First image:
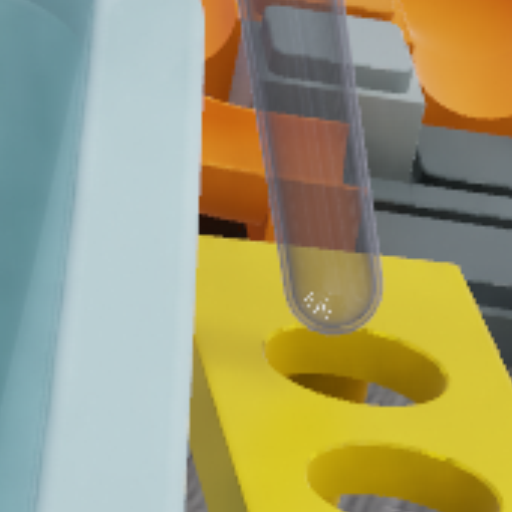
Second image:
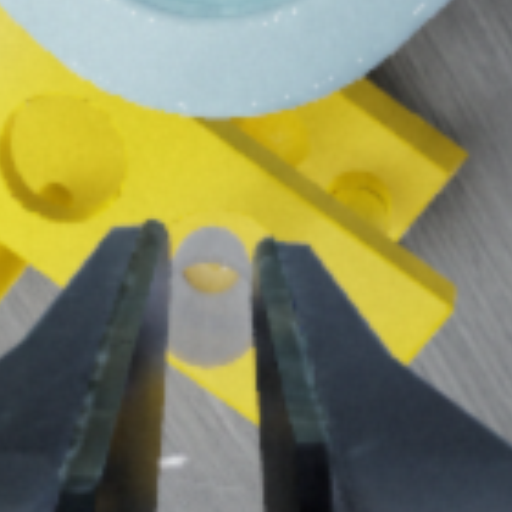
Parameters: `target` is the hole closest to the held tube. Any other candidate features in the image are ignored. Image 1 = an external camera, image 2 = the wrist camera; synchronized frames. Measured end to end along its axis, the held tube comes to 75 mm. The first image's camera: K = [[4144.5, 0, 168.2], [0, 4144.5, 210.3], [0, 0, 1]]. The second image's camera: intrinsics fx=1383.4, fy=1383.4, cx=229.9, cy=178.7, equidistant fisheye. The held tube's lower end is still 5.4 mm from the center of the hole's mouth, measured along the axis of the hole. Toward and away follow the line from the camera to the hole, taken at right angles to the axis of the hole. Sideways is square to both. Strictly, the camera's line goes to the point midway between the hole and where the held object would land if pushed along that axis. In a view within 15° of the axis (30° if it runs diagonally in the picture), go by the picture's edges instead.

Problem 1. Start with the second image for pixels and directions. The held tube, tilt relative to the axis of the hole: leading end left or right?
Left

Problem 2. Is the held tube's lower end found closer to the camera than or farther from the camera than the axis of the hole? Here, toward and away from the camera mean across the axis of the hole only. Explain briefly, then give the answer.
The second image: leading end at (212, 260), hole at (218, 272)
The first image: leading end at (340, 328), hole at (355, 363)
Let g be the gap along the axis, d the offset away from the second image's camera, and s the offset to the right in the second image
s ≈ -1.8 mm
In the second image it looks -1.4 mm out along the axis: 0.4 g + 0.92 d + 0.01 s = -1.4
In the first image it looks 3.6 mm out along the axis: 0.92 g + 0.18 d + 0.35 s = 3.6
Solving: g = 5.3 mm, d = -3.8 mm
Answer: Closer

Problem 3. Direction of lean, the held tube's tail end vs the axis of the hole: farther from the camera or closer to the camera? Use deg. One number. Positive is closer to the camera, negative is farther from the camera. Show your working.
If it were straight, the held tube would be seen about 23° from end-on
It's seen about 4° from end-on
Its tail end leans 23 - 4 = 19° closer to the camera, so its leading end points farther from the camera
Answer: 19
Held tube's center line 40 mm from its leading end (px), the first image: (293, 17)
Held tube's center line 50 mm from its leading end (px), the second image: (209, 289)
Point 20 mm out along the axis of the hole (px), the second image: (198, 321)
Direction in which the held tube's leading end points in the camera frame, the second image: [-0.01, -0.02, 1.00]
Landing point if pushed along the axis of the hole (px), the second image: (217, 248)
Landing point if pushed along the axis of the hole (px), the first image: (331, 370)

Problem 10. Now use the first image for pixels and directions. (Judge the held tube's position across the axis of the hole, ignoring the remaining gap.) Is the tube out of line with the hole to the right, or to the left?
left
